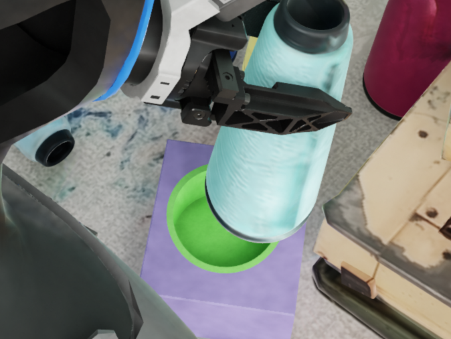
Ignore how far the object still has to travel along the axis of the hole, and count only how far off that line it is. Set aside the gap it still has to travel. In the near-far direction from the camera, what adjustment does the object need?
Move it farther from the camera.

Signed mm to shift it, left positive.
19 mm

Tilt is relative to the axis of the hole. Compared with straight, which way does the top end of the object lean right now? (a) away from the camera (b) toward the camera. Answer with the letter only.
a

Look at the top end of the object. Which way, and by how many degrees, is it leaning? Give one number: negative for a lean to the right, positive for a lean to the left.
-6°
